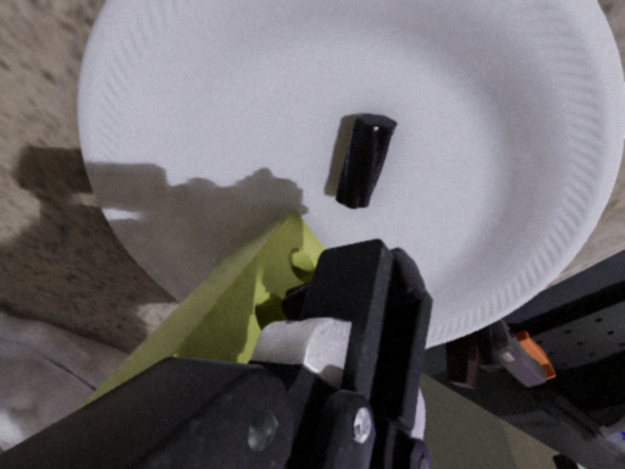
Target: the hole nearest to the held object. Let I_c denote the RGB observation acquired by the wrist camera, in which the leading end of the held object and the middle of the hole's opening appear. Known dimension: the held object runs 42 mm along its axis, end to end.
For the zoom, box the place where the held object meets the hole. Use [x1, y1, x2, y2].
[160, 160, 450, 450]
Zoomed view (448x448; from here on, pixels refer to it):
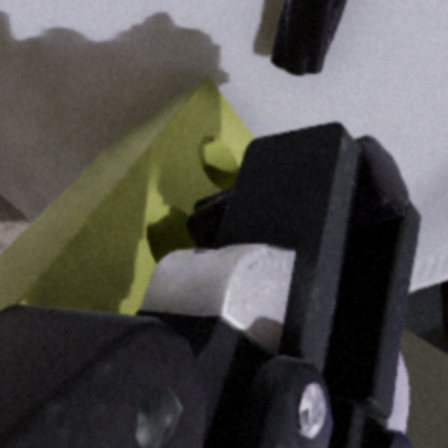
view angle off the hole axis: 50°
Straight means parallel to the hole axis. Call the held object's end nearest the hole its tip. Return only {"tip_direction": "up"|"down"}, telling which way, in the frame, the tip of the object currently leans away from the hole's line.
{"tip_direction": "up"}
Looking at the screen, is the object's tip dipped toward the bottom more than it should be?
No
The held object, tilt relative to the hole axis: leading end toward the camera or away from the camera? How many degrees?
1° away
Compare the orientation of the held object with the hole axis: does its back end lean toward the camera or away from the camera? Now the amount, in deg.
1° toward
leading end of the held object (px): [210, 234]
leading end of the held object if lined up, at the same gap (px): [207, 226]
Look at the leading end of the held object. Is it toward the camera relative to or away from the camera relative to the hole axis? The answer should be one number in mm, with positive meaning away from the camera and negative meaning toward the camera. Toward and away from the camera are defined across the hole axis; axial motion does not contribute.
-1
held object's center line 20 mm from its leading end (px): [286, 205]
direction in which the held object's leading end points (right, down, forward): [-0.79, 0.40, 0.48]
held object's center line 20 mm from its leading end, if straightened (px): [284, 199]
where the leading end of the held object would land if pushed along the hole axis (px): [178, 248]
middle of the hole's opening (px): [176, 240]
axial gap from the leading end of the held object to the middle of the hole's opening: 10 mm
